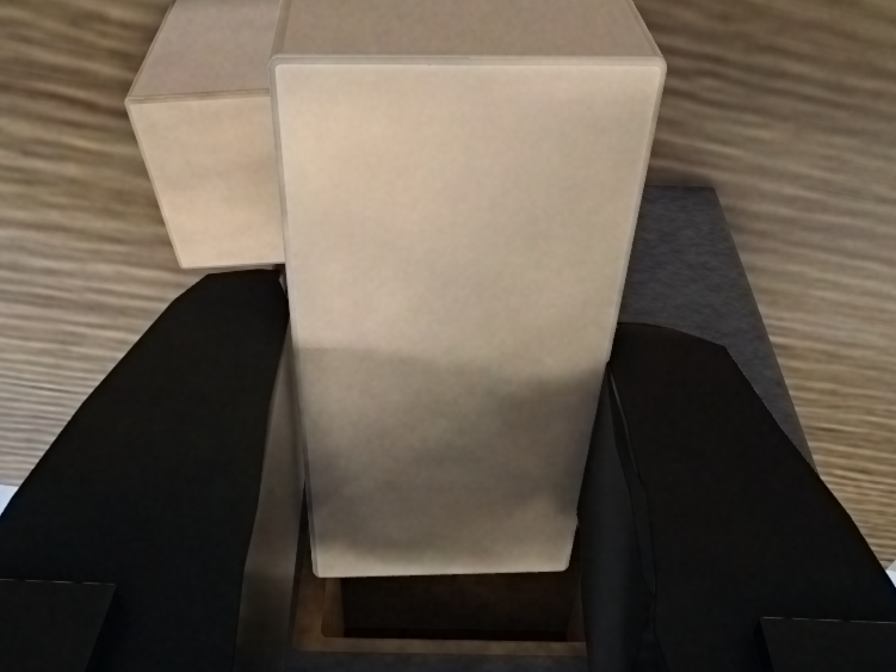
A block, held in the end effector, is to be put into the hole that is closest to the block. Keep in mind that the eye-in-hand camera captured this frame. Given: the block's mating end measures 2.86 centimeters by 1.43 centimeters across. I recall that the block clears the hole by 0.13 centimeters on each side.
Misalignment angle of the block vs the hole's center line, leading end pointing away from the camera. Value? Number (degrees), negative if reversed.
-3.2
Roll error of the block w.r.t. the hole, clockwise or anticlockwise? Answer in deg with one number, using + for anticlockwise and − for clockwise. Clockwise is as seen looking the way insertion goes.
4.5
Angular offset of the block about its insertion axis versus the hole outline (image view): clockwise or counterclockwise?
counterclockwise
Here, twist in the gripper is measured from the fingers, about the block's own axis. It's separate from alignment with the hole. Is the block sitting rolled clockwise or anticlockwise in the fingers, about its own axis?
Anticlockwise
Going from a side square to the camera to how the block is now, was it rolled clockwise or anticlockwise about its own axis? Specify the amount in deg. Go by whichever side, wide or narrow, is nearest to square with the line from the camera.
6.4° anticlockwise
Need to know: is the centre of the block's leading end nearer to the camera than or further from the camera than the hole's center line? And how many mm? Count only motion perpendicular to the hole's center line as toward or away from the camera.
4.7 mm further
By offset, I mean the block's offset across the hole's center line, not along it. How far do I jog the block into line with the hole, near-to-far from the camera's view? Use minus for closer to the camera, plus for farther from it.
-4.7 mm
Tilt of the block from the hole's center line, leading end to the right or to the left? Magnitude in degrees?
0.3° left
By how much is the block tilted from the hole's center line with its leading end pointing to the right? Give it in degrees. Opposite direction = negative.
-0.3
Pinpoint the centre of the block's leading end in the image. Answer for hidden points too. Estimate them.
(438, 526)
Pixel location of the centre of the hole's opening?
(465, 570)
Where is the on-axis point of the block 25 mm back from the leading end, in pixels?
(447, 368)
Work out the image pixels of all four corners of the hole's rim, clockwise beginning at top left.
(335, 504), (594, 510), (611, 642), (319, 637)
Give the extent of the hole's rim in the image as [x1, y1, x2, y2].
[319, 504, 611, 642]
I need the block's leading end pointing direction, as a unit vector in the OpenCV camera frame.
[-0.06, 0.78, 0.62]
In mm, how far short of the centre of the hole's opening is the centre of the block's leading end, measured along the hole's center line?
1.2 mm
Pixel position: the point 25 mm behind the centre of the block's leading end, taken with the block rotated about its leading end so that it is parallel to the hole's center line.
(445, 378)
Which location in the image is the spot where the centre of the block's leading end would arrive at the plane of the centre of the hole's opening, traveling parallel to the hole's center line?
(438, 532)
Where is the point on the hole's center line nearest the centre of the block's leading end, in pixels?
(466, 564)
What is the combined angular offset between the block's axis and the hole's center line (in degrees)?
3.2
